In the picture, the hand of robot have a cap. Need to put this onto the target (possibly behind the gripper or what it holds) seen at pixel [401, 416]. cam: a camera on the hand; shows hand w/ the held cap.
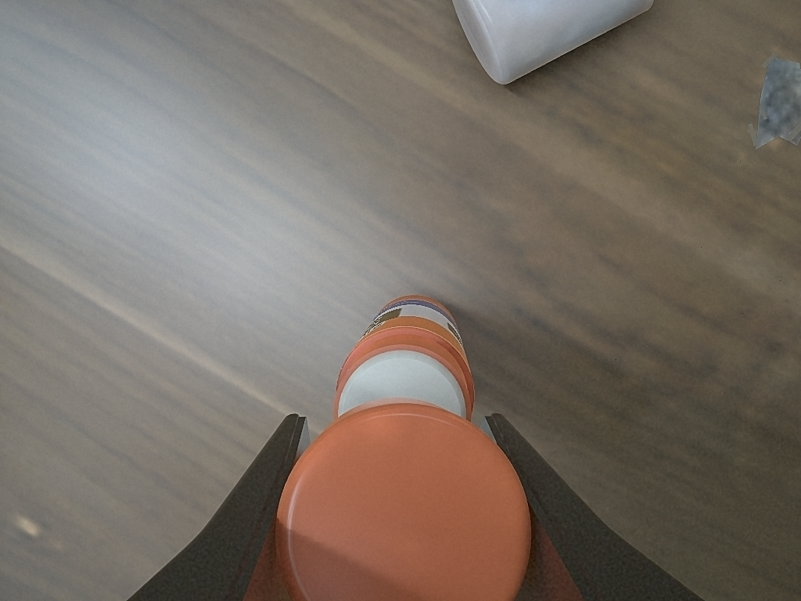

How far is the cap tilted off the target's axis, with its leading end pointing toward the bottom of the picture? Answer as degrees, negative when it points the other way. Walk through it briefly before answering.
Leading end at x=397, y=498
20 mm back along its center line: x=403, y=527
If it were straight, that would be at x=389, y=563
The difference has a component of 34.2 px toward the top of the picture
At about 8.87 px/mm, that's 34.2 / 8.87 = 3.9 mm
Its tail end leans asin(3.9 / 20) = 11° that way, so its leading end points toward the bottom of the picture
=> +11
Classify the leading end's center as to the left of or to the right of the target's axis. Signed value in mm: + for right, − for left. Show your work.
Leading end at x=397, y=498, target at x=401, y=416
Gap along the axis ≈ 30.3 mm
Pushed straight on, it lands at x=405, y=438
Its miss has a component of 3.9 px right
Scale that way ≈ 5.68 px/mm
Offset = 3.9 / 5.68 = 0.7 mm
=> +0.7
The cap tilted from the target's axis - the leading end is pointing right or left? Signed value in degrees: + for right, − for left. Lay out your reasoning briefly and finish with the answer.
Leading end at x=397, y=498
20 mm back along its center line: x=403, y=527
If it were straight, that would be at x=389, y=563
The difference has a component of 13.4 px right
At about 9.16 px/mm, that's 13.4 / 9.16 = 1.5 mm
Its tail end leans asin(1.5 / 20) = 4° that way, so its leading end points left
=> -4
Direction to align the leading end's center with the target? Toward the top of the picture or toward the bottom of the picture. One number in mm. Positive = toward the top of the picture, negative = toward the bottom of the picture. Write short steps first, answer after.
Leading end at x=397, y=498, target at x=401, y=416
Gap along the axis ≈ 30.3 mm
Pushed straight on, it lands at x=405, y=438
Its miss has a component of 21.9 px toward the bottom of the picture
Scale that way ≈ 5.58 px/mm
Offset = 21.9 / 5.58 = 3.9 mm
=> +3.9
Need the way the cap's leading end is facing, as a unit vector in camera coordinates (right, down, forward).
[-0.03, 0.11, 0.99]
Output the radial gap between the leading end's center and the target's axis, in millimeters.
4.0 mm
